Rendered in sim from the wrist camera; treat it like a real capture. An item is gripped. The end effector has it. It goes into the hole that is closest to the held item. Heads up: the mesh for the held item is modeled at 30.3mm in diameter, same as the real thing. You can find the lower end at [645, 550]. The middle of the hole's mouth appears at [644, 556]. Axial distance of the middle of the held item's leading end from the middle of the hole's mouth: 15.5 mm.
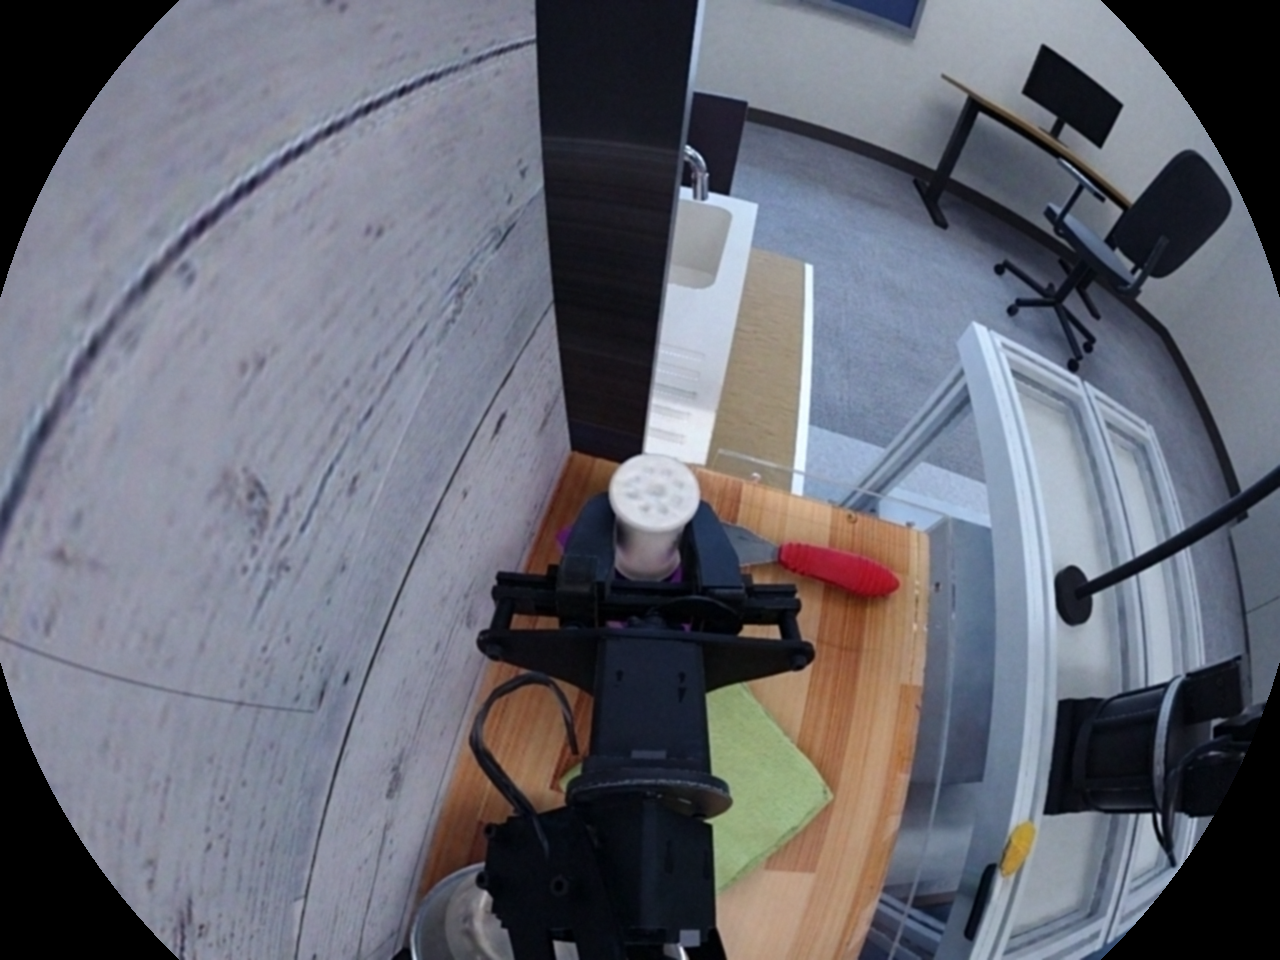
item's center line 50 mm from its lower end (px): [654, 490]
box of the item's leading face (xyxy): [610, 519, 681, 583]
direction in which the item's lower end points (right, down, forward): [-0.05, 0.53, 0.85]
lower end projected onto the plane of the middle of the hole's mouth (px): [643, 561]
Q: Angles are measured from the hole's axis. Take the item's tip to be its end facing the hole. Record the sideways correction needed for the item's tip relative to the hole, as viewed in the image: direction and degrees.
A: Left, 2°
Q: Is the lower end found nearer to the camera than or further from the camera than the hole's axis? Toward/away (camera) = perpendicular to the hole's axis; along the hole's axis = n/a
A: nearer
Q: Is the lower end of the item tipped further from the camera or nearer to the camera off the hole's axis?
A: nearer
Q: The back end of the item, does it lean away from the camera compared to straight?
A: Yes
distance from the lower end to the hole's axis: 2.3 mm
